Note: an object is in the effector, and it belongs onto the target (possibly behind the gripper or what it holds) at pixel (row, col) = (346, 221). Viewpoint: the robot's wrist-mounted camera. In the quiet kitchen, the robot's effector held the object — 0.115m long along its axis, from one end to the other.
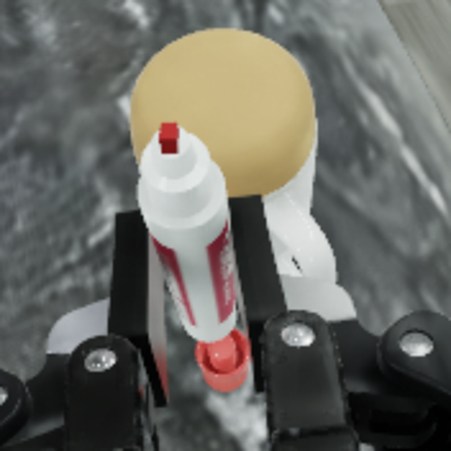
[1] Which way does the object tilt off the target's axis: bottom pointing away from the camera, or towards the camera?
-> Away
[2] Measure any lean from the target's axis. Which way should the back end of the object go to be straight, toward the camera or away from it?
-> Away from the camera, by 6°.
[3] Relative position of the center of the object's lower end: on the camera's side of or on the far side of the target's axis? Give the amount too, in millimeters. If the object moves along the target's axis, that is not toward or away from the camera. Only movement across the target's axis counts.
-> Far side, 3 mm
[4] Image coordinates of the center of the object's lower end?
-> (209, 316)
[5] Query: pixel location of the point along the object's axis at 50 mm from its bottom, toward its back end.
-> (197, 263)
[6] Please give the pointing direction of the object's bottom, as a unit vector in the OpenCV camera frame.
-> [0.09, 0.42, 0.90]
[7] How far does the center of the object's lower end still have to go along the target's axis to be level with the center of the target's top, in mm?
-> Can't tell exactly from this far: roughly 17 to 42 mm. A closer look would settle it.
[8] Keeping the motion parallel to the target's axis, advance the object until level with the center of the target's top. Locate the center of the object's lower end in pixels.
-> (213, 340)
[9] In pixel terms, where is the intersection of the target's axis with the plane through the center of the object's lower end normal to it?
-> (217, 323)
